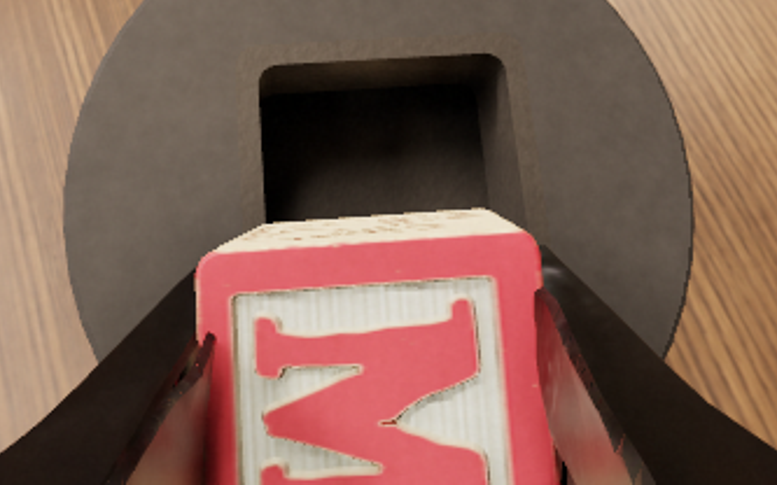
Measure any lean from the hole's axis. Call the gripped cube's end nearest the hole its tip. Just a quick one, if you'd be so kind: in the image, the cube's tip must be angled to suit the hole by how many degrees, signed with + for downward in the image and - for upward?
+9°

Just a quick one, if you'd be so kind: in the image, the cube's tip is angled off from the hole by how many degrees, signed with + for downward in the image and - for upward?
-9°

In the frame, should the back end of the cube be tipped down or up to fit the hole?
up

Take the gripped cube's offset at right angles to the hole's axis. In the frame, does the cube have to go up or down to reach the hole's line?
It has to go up in the frame.

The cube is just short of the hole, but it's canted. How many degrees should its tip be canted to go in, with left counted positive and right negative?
+9°

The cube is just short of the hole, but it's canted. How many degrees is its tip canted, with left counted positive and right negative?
-9°

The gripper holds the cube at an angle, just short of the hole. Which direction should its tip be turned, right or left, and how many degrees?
Left, 9 degrees

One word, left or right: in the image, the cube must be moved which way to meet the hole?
right

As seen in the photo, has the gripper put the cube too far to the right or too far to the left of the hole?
It has put it too far to the left.
